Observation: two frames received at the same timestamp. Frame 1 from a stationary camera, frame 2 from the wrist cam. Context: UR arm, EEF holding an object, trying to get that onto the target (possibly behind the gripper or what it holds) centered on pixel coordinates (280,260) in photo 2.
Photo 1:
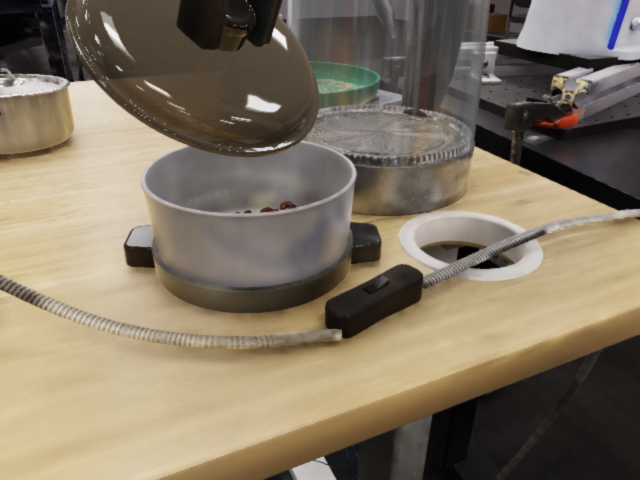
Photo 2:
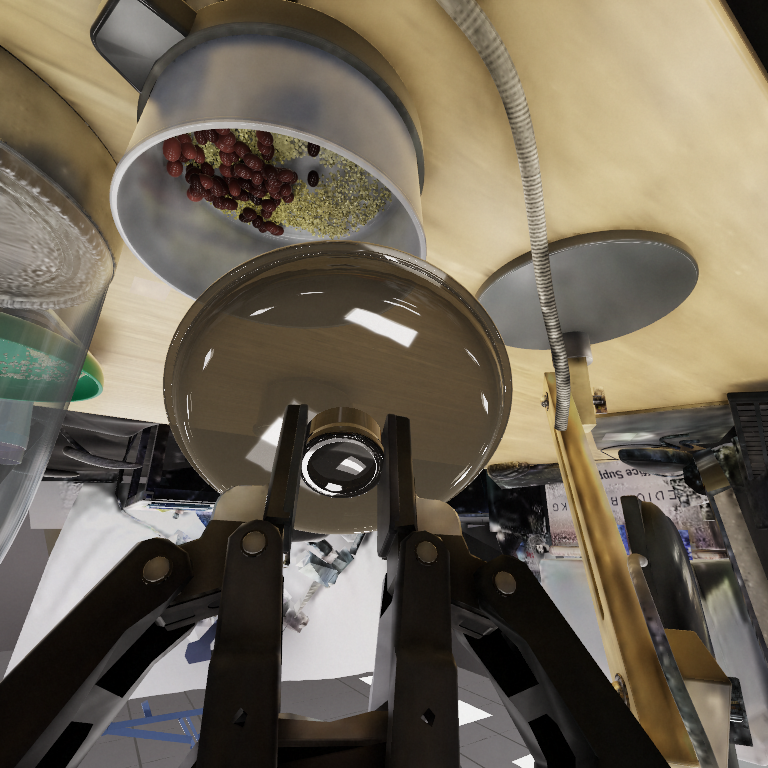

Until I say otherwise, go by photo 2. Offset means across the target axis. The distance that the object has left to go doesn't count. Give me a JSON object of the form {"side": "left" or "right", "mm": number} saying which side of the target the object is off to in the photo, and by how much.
{"side": "right", "mm": 29.4}
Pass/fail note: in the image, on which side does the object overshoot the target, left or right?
Right
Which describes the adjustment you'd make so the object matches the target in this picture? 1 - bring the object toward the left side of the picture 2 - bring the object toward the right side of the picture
1
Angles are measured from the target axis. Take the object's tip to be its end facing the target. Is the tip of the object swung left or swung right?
It's swung right.
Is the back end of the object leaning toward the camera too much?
Yes
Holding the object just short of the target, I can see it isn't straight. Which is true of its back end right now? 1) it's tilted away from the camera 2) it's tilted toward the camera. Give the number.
2
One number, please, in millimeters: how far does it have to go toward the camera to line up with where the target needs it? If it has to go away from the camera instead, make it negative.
-8.6 mm
